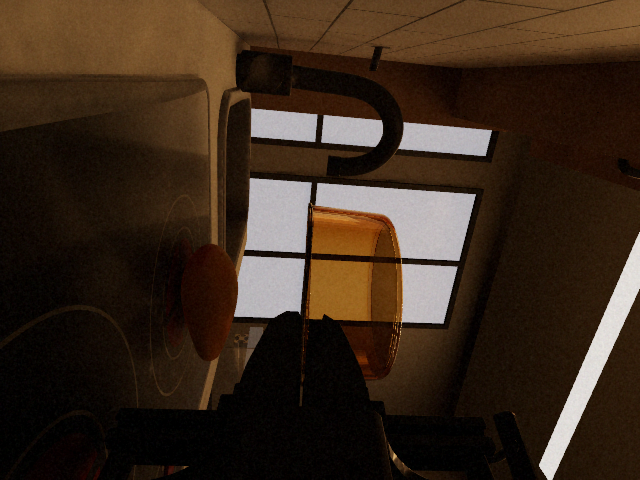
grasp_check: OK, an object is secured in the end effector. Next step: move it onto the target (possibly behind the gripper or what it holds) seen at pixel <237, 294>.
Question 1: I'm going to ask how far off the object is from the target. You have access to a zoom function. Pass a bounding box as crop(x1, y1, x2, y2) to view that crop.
crop(200, 200, 460, 460)
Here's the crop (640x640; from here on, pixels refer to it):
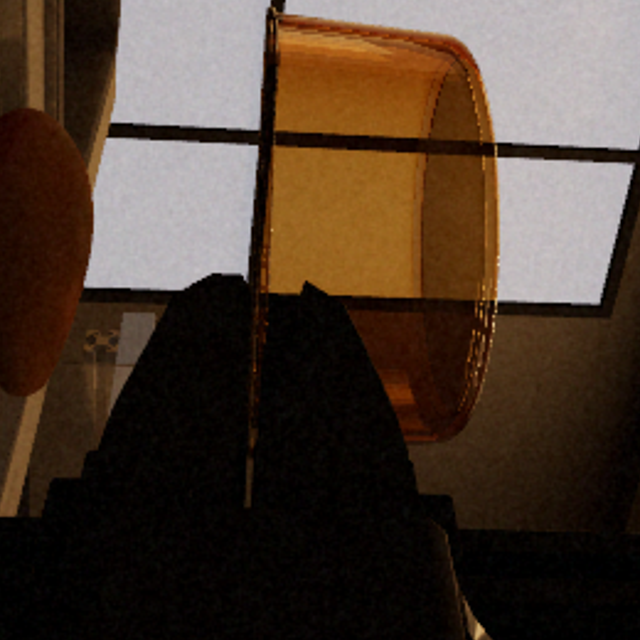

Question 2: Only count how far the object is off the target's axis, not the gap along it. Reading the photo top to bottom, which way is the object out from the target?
Toward the top

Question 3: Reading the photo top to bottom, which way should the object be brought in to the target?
Toward the bottom

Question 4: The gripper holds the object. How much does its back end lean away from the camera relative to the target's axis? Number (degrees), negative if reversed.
-4

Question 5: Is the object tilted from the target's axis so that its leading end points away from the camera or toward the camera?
Away

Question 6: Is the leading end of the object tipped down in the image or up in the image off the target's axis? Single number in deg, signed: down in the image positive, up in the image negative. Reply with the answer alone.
0

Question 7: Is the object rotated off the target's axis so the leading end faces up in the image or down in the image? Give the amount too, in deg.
0°

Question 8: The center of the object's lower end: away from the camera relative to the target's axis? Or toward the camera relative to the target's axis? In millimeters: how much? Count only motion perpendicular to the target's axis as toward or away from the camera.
Unclear from this view: somewhere between 5.0 mm toward and 16.0 mm away. A closer look or another angle would help.
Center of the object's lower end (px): (256, 226)
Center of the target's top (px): (91, 231)
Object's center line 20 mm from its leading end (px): (359, 229)
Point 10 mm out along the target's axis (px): (143, 233)
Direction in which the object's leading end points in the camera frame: [-1.00, -0.04, -0.04]
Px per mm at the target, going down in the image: 5.2
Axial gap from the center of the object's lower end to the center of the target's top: 31.7 mm
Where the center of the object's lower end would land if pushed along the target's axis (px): (91, 219)
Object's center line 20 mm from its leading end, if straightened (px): (358, 230)
